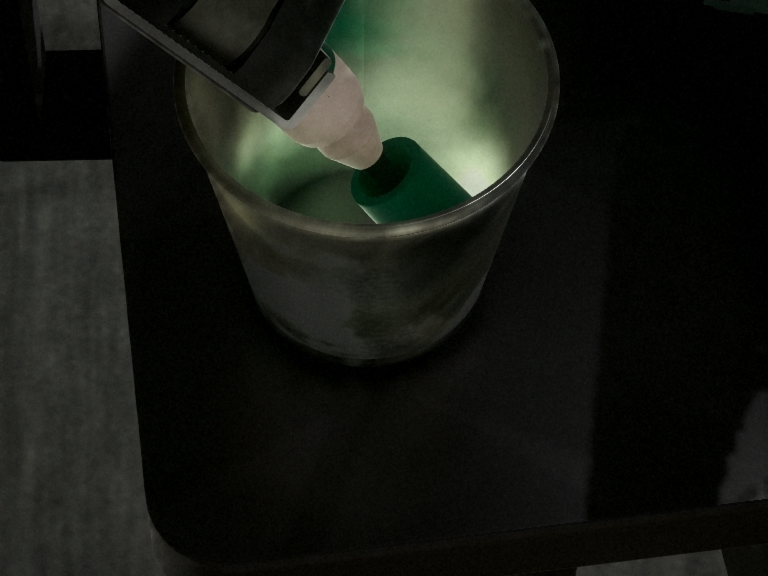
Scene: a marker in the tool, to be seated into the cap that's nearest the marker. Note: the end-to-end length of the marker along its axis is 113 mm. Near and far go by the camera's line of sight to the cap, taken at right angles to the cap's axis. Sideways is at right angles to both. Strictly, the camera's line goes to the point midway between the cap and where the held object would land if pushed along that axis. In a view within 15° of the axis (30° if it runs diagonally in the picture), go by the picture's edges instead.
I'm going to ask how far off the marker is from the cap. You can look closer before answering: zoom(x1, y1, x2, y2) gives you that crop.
zoom(280, 60, 470, 250)
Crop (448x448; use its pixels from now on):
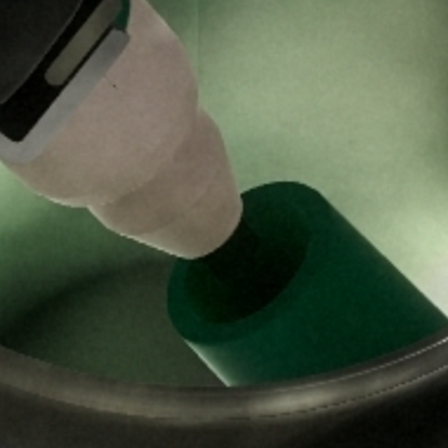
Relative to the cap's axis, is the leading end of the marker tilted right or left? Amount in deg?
left, 1 degree
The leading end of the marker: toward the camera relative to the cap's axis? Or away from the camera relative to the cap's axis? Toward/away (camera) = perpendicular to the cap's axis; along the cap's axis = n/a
toward
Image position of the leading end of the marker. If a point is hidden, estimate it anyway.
[248, 262]
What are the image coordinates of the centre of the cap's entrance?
[246, 261]
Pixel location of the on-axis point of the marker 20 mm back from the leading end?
[114, 119]
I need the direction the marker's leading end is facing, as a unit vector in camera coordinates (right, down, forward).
[0.53, 0.53, 0.66]
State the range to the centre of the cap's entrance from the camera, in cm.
47.8 cm
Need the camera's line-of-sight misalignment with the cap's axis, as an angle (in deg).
52 degrees
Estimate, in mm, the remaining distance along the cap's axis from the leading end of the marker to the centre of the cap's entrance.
4.0 mm
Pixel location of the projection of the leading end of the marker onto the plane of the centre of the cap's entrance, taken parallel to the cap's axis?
[275, 290]
